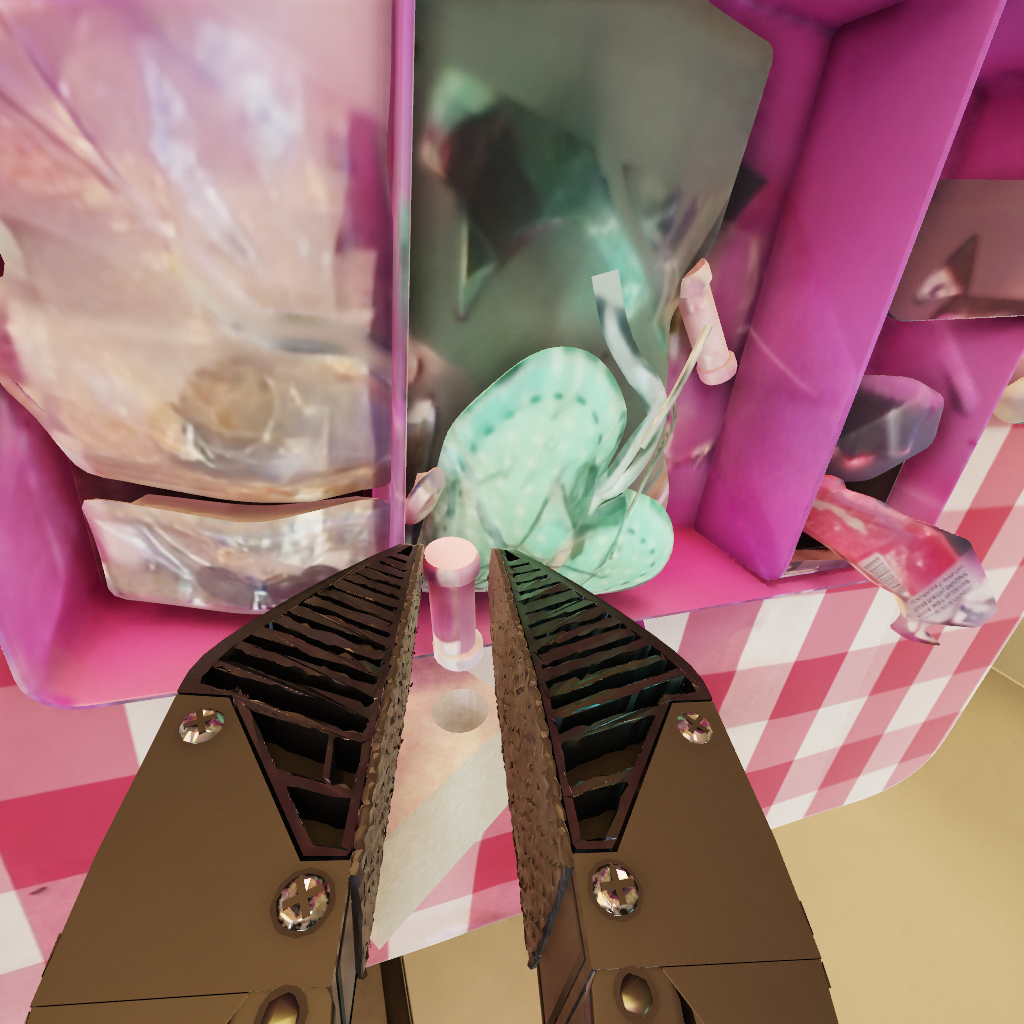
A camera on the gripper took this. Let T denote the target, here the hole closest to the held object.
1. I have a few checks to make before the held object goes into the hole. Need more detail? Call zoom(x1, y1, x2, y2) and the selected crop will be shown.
zoom(310, 530, 610, 830)
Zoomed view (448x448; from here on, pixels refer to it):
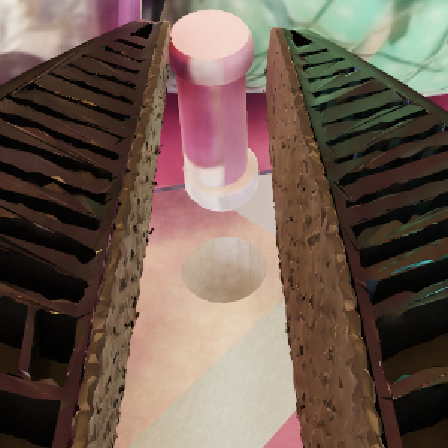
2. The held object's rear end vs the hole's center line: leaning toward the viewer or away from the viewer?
Toward
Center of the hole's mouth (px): (224, 268)
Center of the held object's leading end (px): (221, 184)
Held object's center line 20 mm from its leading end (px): (221, 99)
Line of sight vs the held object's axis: 40°
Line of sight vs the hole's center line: 43°
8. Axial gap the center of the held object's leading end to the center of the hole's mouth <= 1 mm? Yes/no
No
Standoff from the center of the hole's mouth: 19 mm
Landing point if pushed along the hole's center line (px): (224, 266)
